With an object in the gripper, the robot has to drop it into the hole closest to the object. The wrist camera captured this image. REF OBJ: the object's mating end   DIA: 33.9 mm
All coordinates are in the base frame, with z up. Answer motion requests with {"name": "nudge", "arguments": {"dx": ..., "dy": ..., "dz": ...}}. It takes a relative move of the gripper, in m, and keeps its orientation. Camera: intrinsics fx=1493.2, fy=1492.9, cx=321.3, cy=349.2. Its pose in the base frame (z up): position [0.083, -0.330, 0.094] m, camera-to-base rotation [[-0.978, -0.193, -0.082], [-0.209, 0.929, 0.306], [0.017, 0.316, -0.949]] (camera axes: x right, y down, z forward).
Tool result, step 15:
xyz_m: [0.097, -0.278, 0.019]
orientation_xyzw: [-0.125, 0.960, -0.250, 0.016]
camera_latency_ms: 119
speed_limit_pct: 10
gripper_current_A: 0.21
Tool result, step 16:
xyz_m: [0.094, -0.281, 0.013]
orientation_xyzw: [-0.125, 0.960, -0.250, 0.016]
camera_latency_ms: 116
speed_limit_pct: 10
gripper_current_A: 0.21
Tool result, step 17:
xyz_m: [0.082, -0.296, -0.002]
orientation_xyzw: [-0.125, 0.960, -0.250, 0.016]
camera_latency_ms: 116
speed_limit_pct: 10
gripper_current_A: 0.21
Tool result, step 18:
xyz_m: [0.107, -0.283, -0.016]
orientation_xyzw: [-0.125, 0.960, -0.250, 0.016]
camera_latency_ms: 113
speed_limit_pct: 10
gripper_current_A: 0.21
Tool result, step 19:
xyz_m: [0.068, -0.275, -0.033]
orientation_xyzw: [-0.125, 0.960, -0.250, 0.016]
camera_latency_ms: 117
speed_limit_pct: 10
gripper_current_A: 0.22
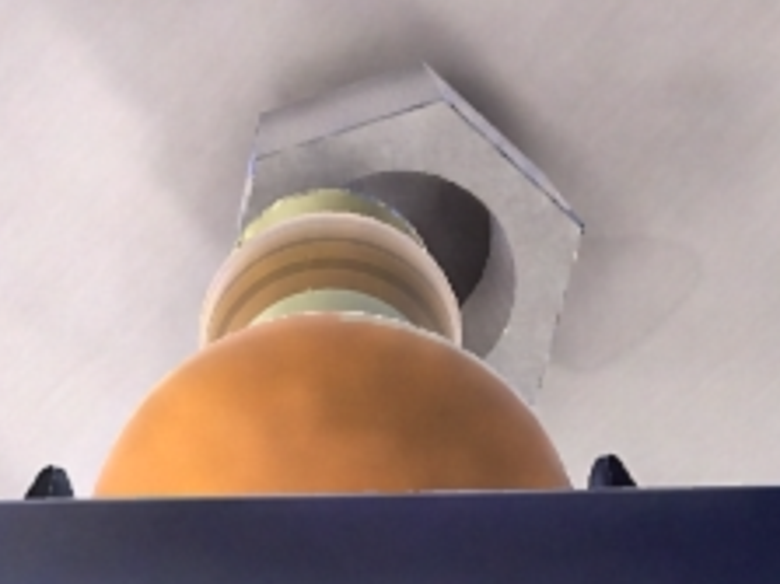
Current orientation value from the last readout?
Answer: [-0.125, 0.960, -0.250, 0.016]
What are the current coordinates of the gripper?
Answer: [0.068, -0.275, -0.033]
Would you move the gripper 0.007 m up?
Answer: {"name": "nudge", "arguments": {"dx": 0.000, "dy": 0.000, "dz": 0.007}}
